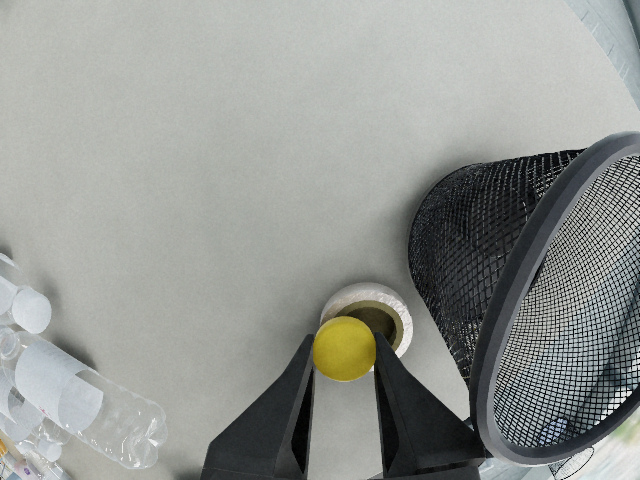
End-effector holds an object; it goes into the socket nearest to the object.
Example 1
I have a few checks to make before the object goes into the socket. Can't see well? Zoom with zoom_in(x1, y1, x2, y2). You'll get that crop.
zoom_in(230, 280, 410, 460)
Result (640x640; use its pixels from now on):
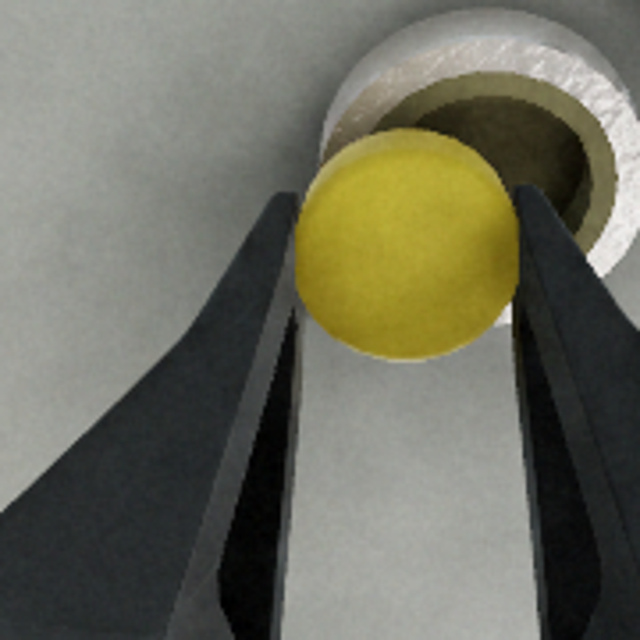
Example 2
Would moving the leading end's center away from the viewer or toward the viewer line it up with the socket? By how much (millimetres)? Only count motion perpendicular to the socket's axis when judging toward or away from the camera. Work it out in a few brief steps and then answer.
Leading end at (406, 232), socket at (485, 193)
Gap along the axis ≈ 6.4 mm
Pushed straight in, it lands at (406, 209)
Its miss has a component of 9.4 px away from the viewer
Scale that way ≈ 6.12 px/mm
Offset = 9.4 / 6.12 = 1.5 mm
Answer: Toward, 1.5 mm
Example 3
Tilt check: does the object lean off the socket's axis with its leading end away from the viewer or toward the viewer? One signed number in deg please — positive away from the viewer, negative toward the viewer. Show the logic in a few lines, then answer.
If it were straight, the object would be seen about 32° from end-on
It's seen about 17° from end-on
Its back end leans 32 - 17 = 15° toward the viewer, so its leading end points away from the viewer
Answer: 15
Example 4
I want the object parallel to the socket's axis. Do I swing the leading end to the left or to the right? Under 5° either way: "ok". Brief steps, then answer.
Leading end at (406, 232)
10 mm back along its center line: (407, 255)
If it were straight, that would be at (406, 273)
The difference has a component of 2.0 px to the right
At about 7.97 px/mm, that's 2.0 / 7.97 = 0.3 mm
Its back end leans asin(0.3 / 10) = 2° that way, so its leading end points to the left
Answer: ok
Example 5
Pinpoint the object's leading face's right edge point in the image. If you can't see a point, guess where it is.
(514, 223)
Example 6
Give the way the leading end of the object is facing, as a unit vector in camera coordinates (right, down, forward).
[0.07, 0.06, 1.00]
